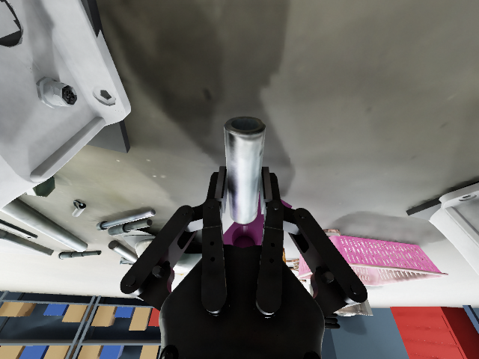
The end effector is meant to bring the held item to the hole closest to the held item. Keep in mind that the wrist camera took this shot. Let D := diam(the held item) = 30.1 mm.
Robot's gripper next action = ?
Swing the held item's rear end 12 deg nearer to the camera, pivoting on its leading end. Move the held item 3.6 mm to the right and 13.6 mm nearer to the camera. Then slide it straight in.
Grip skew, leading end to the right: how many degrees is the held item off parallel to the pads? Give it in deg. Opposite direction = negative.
0
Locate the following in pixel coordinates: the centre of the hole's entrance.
[245, 238]
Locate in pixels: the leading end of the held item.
[243, 212]
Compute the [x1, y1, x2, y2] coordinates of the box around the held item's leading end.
[229, 202, 257, 224]
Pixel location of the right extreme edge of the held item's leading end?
[257, 213]
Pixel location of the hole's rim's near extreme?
[244, 252]
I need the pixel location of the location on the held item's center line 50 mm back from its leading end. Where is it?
[243, 178]
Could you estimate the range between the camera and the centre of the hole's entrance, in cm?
23.3 cm
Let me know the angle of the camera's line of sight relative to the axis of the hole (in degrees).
18 deg
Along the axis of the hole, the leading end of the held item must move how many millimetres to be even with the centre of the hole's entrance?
Hard to tell from this far: roughly 34 to 59 mm. A closer look would help.
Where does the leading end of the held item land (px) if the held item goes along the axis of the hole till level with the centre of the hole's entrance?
[242, 227]
